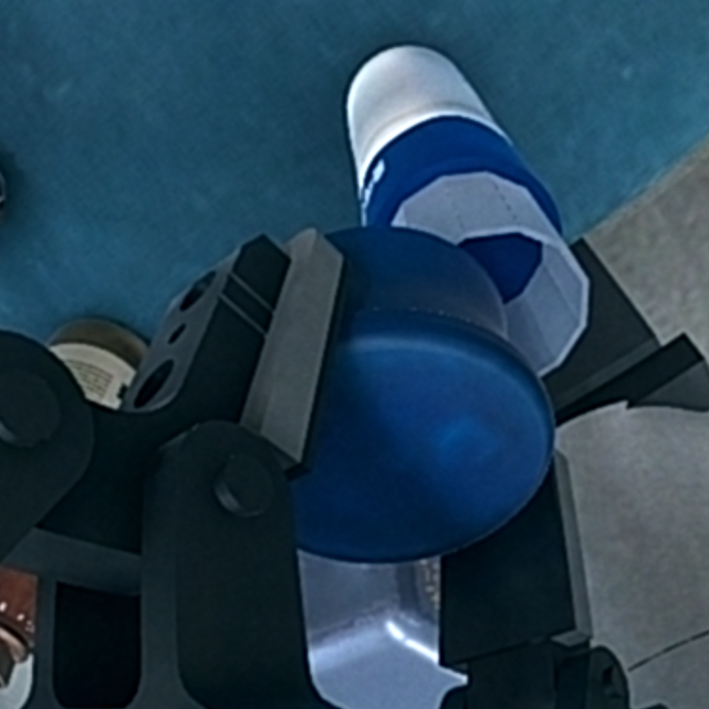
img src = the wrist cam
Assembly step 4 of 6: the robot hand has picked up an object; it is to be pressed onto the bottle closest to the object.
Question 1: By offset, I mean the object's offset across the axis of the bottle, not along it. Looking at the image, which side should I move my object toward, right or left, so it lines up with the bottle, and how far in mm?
Right, 22 mm
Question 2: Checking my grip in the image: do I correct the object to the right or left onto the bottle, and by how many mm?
Right, 22 mm
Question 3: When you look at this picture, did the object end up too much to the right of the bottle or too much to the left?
left
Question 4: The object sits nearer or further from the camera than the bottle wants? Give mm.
Nearer, 7 mm.
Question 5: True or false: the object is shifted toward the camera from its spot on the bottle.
True
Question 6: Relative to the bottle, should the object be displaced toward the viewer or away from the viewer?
Away from the viewer
